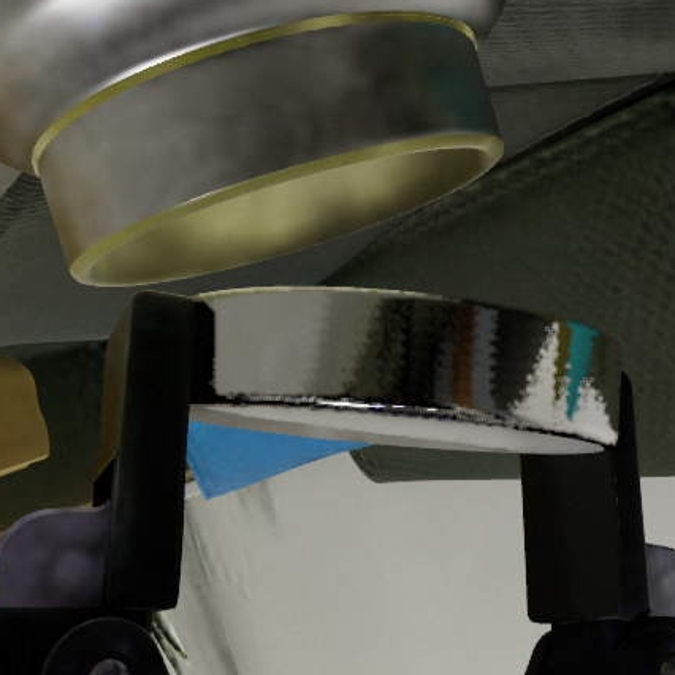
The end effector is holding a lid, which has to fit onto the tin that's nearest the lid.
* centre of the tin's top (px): (294, 223)
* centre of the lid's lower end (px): (394, 338)
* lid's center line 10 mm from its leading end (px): (388, 407)
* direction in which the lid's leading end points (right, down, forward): [0.08, -0.99, 0.13]
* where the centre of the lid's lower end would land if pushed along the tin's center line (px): (354, 209)
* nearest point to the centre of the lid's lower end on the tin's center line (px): (335, 356)
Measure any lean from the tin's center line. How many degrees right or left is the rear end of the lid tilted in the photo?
22° left.
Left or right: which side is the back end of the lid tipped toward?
Left
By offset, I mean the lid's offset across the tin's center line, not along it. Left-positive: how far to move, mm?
8.7 mm
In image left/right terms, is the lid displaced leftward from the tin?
No
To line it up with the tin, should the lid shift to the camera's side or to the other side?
the camera's side
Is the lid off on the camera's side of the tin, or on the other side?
the other side
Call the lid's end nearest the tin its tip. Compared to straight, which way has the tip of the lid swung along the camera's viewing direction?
Away from the camera
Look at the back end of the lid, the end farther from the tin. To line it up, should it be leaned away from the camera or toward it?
Away
